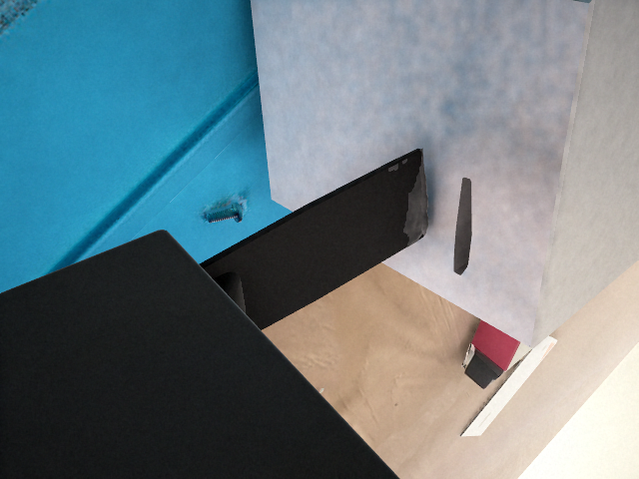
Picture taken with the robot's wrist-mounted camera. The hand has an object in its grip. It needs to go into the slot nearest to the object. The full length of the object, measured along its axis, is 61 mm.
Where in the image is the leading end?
[427, 192]
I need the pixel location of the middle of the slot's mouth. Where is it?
[464, 229]
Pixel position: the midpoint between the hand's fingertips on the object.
[74, 364]
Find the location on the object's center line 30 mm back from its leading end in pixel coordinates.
[253, 289]
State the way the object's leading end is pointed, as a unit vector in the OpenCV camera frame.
[0.76, -0.41, 0.51]
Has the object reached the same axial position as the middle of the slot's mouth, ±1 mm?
yes
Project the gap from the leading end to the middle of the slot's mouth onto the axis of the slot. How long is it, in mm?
1 mm
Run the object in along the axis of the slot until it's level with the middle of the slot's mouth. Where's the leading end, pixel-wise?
[431, 191]
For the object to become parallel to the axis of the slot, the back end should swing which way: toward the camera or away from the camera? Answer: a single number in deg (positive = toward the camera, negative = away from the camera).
1
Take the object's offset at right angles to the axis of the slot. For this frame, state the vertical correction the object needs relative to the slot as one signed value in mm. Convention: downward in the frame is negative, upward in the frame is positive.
-7 mm
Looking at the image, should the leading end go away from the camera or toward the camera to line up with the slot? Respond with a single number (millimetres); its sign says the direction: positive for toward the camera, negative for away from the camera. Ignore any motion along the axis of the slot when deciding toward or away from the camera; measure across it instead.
2
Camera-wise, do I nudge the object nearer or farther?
nearer
